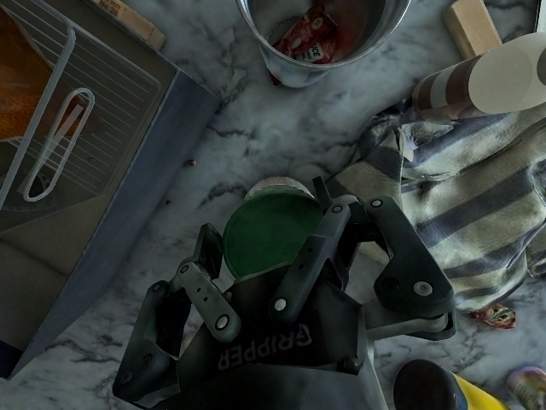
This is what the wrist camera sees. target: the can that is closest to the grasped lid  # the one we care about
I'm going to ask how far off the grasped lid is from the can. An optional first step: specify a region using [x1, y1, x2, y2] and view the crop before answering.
[180, 140, 390, 350]
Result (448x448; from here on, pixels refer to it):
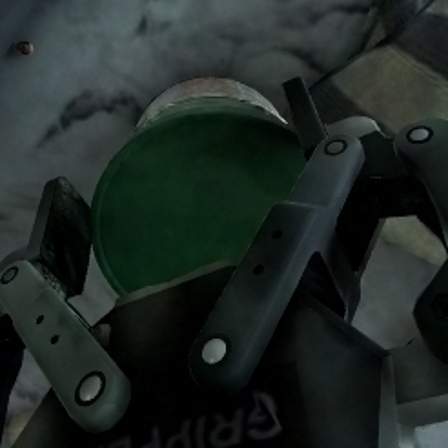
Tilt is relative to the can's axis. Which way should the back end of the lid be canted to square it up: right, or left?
It should be canted right.
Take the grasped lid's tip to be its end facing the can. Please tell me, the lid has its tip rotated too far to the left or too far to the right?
Too far to the right.
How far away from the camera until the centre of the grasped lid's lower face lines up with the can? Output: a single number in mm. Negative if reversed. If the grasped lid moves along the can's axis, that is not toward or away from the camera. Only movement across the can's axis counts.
-0.9
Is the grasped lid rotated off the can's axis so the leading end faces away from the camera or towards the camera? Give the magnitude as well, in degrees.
7° towards
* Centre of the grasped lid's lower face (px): (218, 226)
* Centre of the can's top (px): (214, 196)
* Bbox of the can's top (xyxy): [110, 93, 317, 290]
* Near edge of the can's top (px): (203, 93)
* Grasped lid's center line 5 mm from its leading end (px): (218, 233)
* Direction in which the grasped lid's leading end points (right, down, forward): [0.06, -0.36, 0.93]
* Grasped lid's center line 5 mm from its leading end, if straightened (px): (219, 231)
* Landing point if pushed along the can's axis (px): (215, 198)
